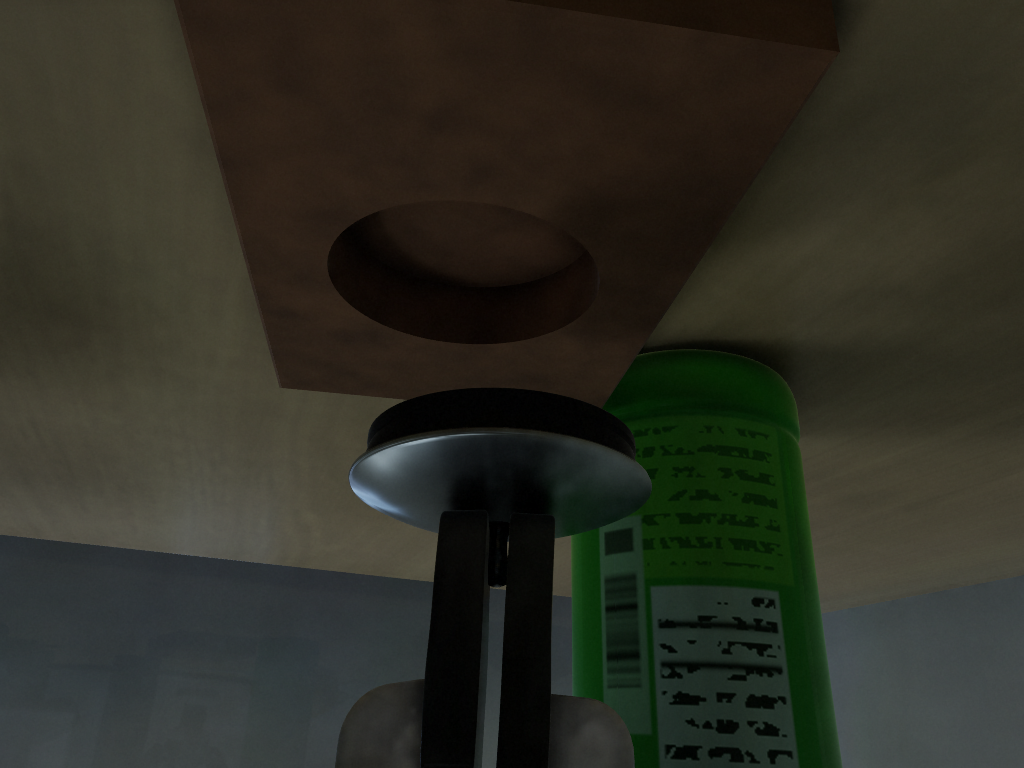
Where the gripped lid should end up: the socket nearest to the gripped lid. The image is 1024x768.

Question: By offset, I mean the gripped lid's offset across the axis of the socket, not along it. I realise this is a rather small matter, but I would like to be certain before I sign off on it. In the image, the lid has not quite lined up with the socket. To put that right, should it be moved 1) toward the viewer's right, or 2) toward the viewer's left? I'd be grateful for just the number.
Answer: 2
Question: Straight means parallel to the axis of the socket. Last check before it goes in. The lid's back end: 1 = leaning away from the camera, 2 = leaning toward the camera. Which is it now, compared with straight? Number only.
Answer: 2
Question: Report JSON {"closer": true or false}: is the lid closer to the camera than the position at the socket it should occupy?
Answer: {"closer": true}
